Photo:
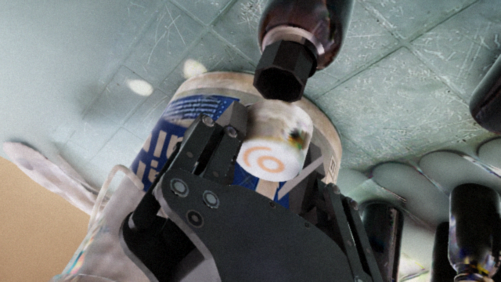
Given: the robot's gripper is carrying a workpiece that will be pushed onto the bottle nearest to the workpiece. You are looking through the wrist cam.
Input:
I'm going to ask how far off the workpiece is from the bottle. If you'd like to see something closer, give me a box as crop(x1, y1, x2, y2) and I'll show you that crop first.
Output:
crop(200, 40, 350, 190)
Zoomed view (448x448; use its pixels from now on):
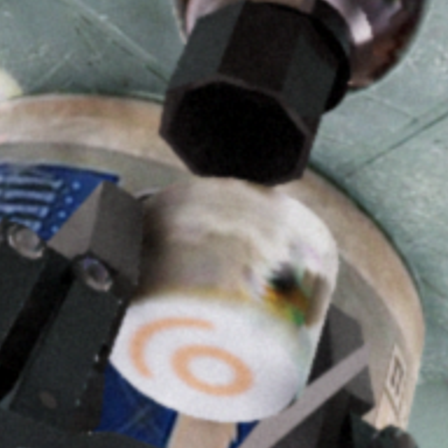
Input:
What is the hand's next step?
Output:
Move the workpiece 5.9 mm left and 1.8 mm away from the camera. Then push it straight on.
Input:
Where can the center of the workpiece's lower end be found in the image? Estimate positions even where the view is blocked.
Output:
(234, 250)
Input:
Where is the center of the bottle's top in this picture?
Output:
(235, 135)
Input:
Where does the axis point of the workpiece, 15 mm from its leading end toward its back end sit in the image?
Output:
(210, 329)
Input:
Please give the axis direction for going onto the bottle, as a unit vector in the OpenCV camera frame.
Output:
[0.29, -0.77, 0.56]
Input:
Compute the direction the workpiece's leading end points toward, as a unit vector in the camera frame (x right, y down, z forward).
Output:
[0.26, -0.78, 0.57]
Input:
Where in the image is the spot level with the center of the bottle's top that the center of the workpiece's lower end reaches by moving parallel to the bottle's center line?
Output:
(272, 140)
